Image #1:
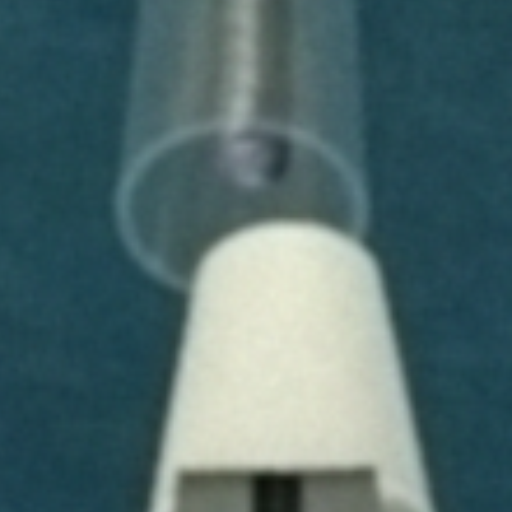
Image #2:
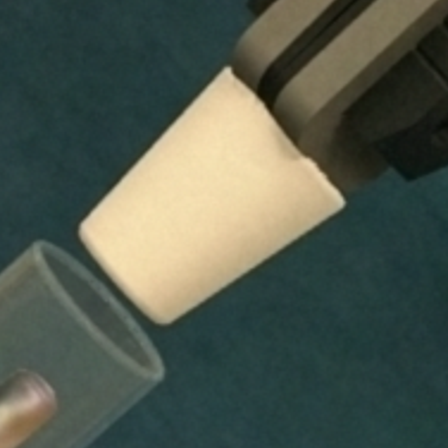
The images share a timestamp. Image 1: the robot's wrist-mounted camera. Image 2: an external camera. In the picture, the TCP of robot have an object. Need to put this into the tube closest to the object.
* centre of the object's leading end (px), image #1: [287, 279]
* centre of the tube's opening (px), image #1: [241, 218]
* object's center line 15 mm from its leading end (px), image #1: [289, 427]
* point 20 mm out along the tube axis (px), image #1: [237, 402]
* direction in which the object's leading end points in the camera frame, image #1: [0.01, -0.72, 0.69]
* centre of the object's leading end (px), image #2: [120, 278]
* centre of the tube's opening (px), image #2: [102, 309]
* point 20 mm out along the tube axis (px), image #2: [230, 192]
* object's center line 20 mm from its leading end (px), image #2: [249, 168]
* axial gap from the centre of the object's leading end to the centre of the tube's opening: 0.30 cm
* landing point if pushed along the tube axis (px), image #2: [102, 295]
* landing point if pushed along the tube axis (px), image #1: [287, 254]

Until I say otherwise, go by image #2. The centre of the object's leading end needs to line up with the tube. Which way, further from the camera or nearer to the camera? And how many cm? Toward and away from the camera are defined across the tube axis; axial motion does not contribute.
nearer, 0.56 cm

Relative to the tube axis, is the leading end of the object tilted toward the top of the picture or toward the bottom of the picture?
up

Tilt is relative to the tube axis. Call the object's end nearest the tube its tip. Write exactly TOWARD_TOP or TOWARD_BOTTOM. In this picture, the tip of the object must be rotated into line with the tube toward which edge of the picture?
TOWARD_BOTTOM

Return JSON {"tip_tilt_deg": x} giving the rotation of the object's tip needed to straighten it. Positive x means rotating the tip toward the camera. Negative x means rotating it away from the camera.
{"tip_tilt_deg": -4}

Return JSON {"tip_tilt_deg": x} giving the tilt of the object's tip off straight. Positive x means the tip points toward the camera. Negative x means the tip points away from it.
{"tip_tilt_deg": 4}

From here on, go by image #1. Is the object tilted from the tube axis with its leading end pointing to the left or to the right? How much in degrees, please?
0 degrees

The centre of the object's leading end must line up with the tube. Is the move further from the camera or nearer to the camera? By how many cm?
nearer, 0.42 cm

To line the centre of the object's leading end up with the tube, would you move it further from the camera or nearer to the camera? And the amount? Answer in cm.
nearer, 0.42 cm
